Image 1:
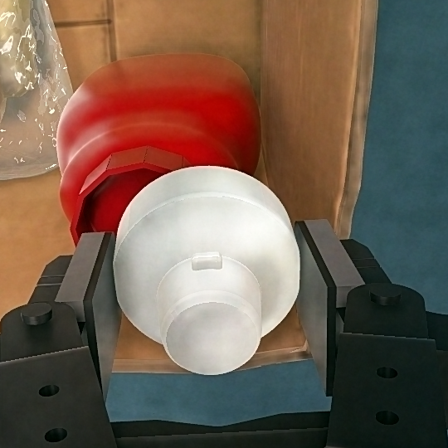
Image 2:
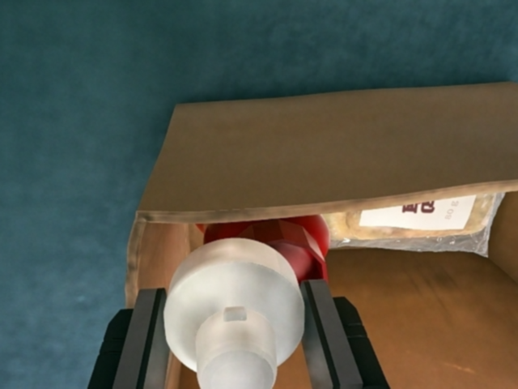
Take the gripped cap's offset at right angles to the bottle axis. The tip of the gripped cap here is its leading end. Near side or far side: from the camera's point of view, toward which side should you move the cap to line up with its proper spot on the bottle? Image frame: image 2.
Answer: Far side
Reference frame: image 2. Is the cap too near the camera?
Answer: Yes
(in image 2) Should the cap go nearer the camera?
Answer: No
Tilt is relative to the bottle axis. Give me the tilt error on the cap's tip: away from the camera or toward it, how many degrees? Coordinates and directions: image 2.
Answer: Away from the camera, 6°
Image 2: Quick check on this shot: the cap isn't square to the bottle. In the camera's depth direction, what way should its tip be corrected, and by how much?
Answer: Toward the camera, 6°
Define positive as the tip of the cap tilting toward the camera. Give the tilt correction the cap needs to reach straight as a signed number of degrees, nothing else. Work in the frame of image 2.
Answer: 6
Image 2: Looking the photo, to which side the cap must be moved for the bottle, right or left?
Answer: Right
